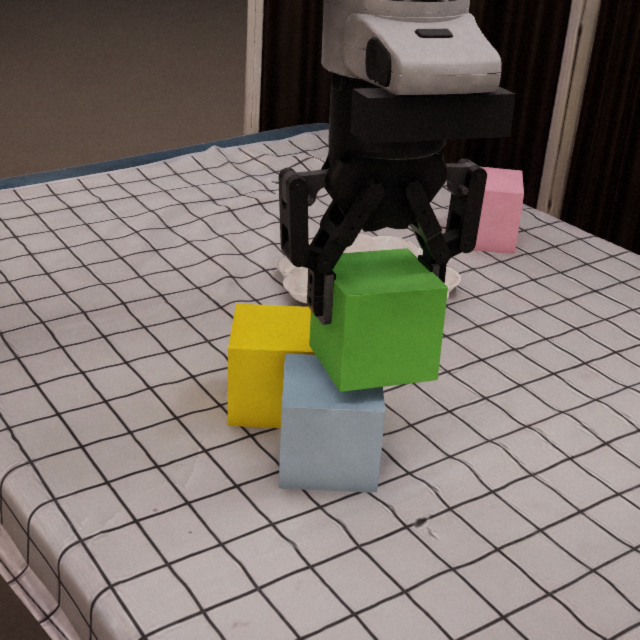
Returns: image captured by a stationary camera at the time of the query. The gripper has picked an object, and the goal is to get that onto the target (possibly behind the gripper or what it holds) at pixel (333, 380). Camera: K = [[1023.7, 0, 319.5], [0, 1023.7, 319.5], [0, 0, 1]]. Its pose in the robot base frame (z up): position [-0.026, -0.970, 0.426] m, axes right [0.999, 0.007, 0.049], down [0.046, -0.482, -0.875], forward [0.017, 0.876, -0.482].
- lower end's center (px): (371, 362)
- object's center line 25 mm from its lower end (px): (374, 331)
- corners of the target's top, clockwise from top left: (284, 352), (380, 357), (385, 411), (280, 406)
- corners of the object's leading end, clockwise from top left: (308, 345), (399, 336), (438, 380), (339, 392)
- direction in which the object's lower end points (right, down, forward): [-0.05, 0.90, 0.43]
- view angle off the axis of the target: 58°
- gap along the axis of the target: 9 mm
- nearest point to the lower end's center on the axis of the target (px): (333, 370)
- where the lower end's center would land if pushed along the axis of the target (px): (370, 373)

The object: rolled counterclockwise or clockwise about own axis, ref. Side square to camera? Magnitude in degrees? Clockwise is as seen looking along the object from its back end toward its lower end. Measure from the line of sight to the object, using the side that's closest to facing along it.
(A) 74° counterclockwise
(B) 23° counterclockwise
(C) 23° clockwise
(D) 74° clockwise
B

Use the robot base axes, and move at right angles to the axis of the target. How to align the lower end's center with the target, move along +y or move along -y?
-y

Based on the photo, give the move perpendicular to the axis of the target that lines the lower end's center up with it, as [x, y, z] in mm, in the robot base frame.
[-26.7, -12.3, 0.0]

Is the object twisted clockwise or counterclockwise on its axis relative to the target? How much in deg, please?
18° counterclockwise

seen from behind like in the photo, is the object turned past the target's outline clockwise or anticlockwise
anticlockwise

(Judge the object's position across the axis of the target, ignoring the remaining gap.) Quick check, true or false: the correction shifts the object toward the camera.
True

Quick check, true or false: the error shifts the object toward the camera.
False

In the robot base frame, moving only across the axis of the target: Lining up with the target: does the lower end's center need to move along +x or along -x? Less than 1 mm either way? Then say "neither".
-x

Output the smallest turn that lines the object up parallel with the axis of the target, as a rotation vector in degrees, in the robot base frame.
[3, 0, 0]

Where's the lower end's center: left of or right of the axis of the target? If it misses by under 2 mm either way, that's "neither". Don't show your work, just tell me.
right

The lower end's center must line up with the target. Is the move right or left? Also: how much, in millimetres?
26 mm left

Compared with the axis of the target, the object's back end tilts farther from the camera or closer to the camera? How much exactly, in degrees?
3° farther

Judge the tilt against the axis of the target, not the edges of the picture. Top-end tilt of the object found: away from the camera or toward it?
The top end is tilted 3° away from the camera.
